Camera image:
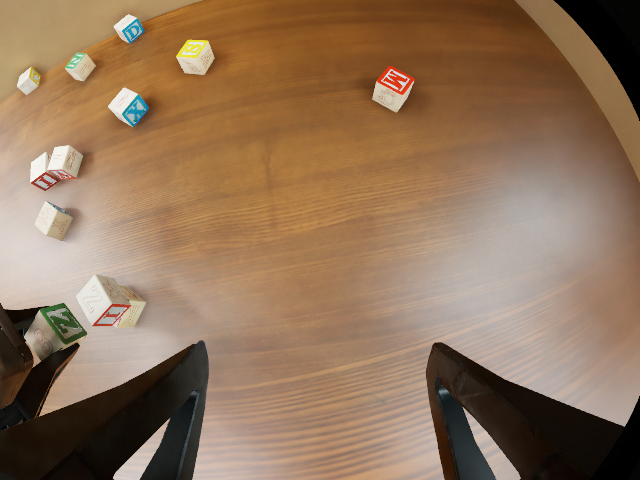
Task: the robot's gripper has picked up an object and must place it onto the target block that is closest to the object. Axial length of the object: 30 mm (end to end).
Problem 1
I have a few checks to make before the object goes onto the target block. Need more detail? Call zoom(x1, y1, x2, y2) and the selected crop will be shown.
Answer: zoom(0, 210, 210, 420)
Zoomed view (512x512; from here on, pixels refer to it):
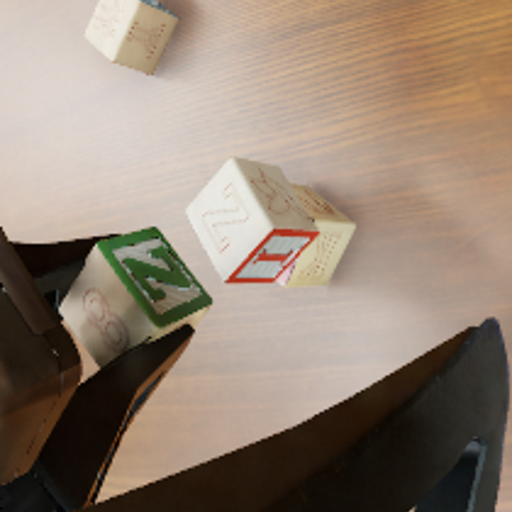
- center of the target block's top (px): [225, 219]
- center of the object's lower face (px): [163, 293]
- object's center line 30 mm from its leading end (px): [104, 318]
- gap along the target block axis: 23 mm
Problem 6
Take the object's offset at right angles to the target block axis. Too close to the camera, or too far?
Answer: Too far.
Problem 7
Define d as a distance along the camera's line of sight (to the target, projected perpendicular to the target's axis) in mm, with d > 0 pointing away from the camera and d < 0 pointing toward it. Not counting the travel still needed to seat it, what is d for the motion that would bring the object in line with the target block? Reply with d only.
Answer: -8
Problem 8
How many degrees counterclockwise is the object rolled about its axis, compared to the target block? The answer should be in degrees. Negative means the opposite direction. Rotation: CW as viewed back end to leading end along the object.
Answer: 2
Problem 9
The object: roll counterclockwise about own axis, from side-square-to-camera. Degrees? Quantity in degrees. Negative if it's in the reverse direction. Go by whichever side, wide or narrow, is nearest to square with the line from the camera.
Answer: 22
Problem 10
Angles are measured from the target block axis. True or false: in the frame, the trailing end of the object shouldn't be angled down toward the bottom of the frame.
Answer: True
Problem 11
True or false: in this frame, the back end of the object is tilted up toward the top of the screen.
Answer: False
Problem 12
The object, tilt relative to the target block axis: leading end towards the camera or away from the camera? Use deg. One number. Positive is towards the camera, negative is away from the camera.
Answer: -7
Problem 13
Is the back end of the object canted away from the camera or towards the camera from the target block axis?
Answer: towards
